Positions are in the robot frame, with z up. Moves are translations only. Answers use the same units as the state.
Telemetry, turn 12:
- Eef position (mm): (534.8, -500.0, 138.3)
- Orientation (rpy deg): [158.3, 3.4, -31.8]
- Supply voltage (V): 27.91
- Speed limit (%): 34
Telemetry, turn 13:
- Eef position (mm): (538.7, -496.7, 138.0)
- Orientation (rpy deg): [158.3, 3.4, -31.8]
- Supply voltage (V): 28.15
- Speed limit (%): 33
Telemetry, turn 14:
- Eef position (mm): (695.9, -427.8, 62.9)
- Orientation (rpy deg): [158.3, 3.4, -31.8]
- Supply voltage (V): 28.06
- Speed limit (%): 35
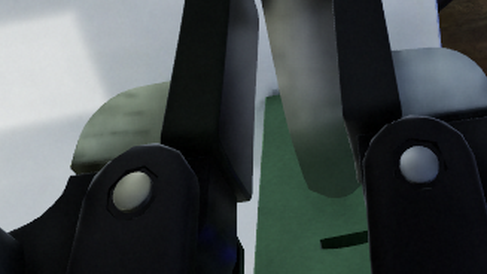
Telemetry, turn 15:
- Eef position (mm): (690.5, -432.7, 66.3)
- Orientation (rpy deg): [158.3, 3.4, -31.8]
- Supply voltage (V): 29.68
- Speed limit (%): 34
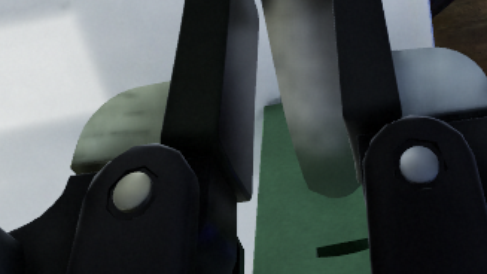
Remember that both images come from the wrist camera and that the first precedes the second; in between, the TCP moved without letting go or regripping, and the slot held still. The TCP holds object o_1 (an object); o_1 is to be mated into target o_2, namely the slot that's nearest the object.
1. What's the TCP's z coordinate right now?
66.3 mm
